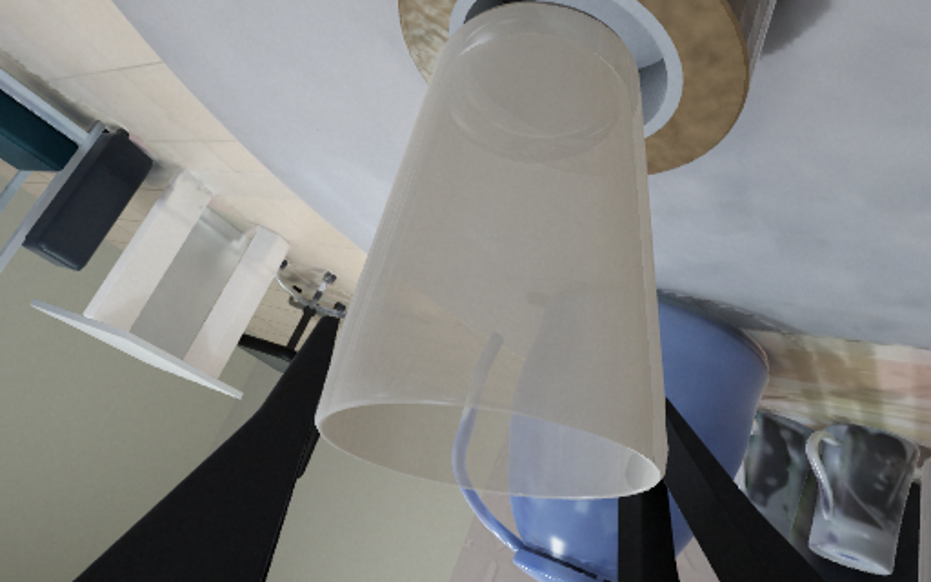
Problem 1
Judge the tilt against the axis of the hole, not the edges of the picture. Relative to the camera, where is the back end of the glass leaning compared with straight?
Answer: Toward the camera
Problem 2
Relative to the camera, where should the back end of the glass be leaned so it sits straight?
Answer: Away from the camera
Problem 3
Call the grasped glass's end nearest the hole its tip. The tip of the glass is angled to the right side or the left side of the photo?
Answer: It is angled to the left side.
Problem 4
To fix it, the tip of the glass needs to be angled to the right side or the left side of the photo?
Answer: It needs to be angled to the right side.
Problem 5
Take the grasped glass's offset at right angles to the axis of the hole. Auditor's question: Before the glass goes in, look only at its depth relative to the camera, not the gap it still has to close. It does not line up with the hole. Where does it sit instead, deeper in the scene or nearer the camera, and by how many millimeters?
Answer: Nearer the camera, 2.9 mm
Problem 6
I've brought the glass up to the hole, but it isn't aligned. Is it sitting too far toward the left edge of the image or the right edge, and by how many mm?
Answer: The left edge, 4.6 mm
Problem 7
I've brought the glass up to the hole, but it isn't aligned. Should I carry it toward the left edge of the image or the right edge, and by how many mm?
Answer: The right edge, 4.6 mm
